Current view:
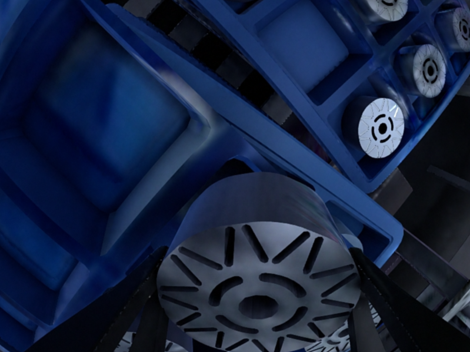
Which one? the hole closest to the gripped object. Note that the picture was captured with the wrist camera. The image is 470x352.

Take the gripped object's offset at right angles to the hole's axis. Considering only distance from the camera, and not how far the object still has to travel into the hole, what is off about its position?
It is too close to the camera
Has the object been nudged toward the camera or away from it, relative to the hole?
Toward it
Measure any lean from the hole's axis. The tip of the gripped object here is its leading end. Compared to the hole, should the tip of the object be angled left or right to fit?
Left.
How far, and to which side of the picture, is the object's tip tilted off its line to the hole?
11.8° to the right
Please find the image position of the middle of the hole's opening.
(244, 272)
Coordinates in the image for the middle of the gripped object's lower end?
(258, 243)
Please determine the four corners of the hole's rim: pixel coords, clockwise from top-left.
(238, 148), (353, 257), (249, 339), (120, 273)
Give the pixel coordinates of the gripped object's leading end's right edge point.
(333, 228)
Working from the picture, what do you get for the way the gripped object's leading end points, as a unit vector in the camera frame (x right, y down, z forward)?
[0.00, -0.30, 0.95]
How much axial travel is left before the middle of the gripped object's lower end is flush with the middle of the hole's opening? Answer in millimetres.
12.3 mm
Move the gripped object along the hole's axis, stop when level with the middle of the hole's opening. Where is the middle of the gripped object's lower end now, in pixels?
(253, 230)
